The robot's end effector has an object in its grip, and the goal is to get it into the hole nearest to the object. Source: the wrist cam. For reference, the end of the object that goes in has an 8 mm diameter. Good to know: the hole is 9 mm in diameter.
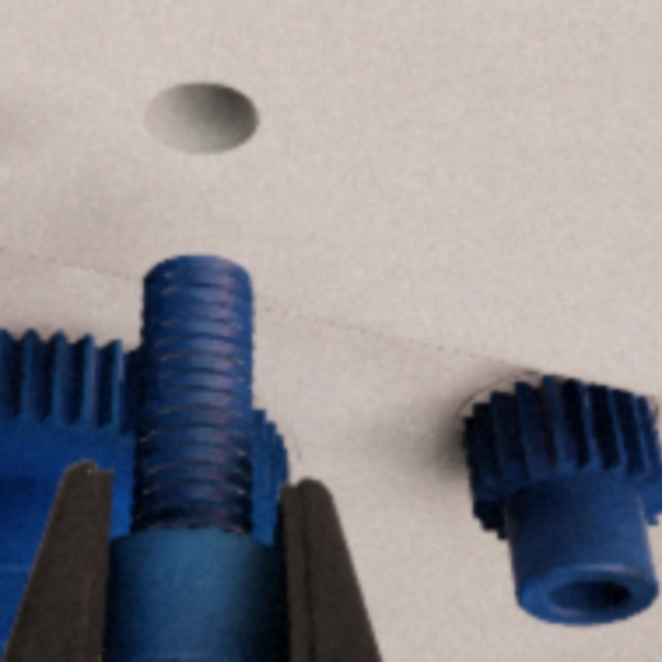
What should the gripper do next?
Swing the object's tail end 4° toward the camera, pivoting on its leading end. Shift the object 1.8 mm away from the camera. Then slide it straight in.

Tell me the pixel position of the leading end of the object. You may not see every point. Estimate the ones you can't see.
[198, 283]

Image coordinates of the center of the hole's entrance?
[200, 120]

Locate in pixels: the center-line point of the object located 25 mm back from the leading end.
[188, 643]

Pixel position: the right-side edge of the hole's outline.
[257, 121]

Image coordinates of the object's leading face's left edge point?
[142, 281]

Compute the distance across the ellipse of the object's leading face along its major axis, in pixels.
112 px

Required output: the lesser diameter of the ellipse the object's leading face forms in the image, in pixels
56 px

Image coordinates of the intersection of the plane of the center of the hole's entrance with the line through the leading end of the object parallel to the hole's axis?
[199, 106]

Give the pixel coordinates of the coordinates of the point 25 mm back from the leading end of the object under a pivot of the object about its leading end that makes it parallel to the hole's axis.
[196, 632]

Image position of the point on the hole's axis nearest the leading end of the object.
[199, 297]
